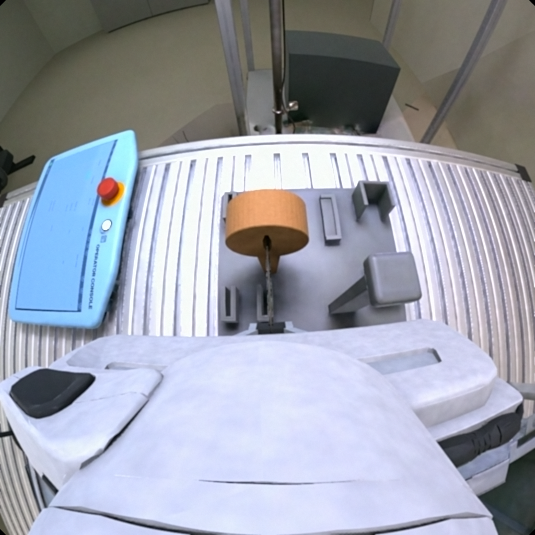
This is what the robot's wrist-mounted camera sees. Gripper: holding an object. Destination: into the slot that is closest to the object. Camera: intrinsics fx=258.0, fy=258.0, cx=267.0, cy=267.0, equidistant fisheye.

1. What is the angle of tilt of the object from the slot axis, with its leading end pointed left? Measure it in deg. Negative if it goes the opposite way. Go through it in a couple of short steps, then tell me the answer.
Leading end at (267, 252)
50 mm back along its center line: (271, 314)
If it were straight, that would be at (269, 314)
The difference has a component of 1.4 px right
At about 1.31 px/mm, that's 1.4 / 1.31 = 1.1 mm
Its rear end leans asin(1.1 / 50) = 1° that way, so its leading end points left
Answer: 1
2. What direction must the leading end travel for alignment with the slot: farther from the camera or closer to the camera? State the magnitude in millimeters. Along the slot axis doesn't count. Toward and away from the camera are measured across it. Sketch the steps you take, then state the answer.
Leading end at (267, 252), slot at (267, 243)
Gap along the axis ≈ 1.7 mm
Pushed straight in, it lands at (267, 250)
Its miss has a component of 6.9 px farther from the camera
Scale that way ≈ 0.46 px/mm
Offset = 6.9 / 0.46 = 15.0 mm
Answer: Closer, 15.0 mm
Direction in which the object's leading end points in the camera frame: [-0.05, -0.96, 0.29]
